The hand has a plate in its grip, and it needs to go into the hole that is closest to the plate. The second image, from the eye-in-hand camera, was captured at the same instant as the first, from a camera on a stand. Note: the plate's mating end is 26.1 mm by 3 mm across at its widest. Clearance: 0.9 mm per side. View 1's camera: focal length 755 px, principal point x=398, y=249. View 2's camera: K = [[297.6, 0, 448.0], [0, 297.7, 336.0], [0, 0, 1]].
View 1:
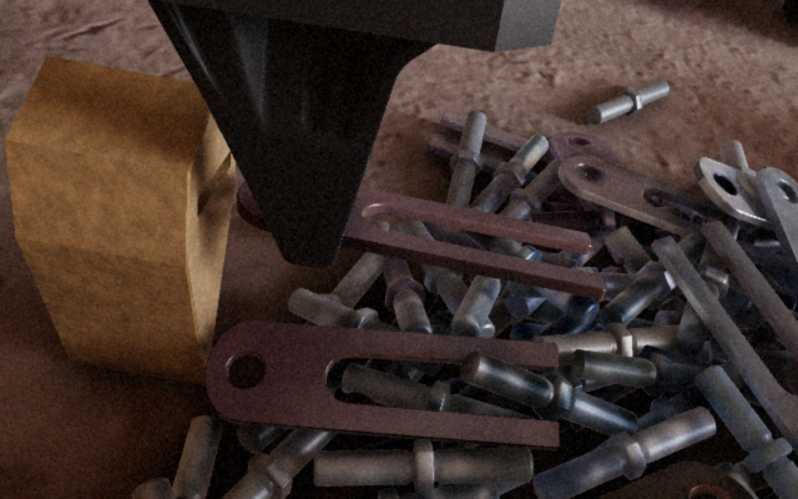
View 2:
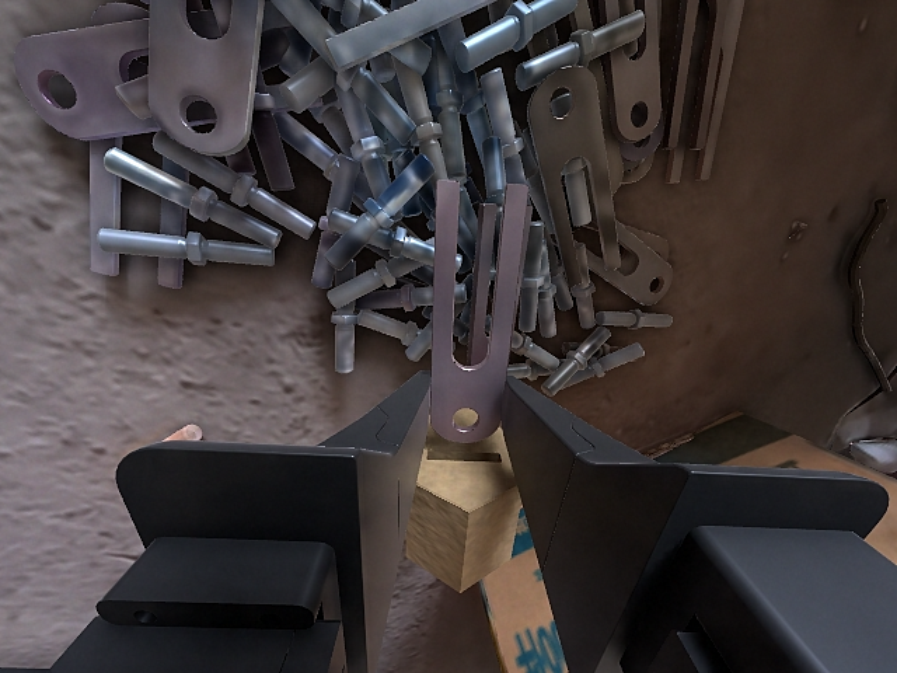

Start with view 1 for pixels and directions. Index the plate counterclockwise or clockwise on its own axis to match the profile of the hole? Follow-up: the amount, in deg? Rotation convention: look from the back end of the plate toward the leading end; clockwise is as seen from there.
0 degrees
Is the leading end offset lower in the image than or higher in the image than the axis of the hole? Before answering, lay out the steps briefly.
Leading end at x=238, y=192, hole at x=215, y=181
Gap along the axis ≈ 5.4 mm
Pushed straight in, it lands at x=215, y=188
Its miss has a component of 6.4 px down in the image
Scale that way ≈ 4.28 px/mm
Offset = 6.4 / 4.28 = 1.5 mm
Answer: Lower
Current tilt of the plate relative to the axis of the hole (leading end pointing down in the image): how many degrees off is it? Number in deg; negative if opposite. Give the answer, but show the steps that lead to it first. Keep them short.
Leading end at x=238, y=192
50 mm back along its center line: x=445, y=234
If it were straight, that would be at x=447, y=229
The difference has a component of 5.2 px down in the image
At about 4.21 px/mm, that's 5.2 / 4.21 = 1.2 mm
Its back end leans asin(1.2 / 50) = 1° that way, so its leading end points up in the image
Answer: -1
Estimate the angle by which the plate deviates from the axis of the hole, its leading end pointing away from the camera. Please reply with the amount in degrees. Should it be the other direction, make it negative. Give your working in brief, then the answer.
If it were straight, the plate would be seen about 79° from end-on
It's seen about 80° from end-on
Its back end leans 80 - 79 = 1° away from the camera, so its leading end points toward the camera
Answer: -1
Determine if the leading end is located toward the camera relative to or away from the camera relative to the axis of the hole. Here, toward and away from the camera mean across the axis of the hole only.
Away
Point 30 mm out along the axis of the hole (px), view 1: x=342, y=204
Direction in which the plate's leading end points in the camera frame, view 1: [-0.98, -0.20, -0.05]
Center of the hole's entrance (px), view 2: x=464, y=456
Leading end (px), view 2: x=463, y=440
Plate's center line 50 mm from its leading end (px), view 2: x=473, y=309
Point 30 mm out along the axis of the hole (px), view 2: x=471, y=385
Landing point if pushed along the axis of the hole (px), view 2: x=462, y=452
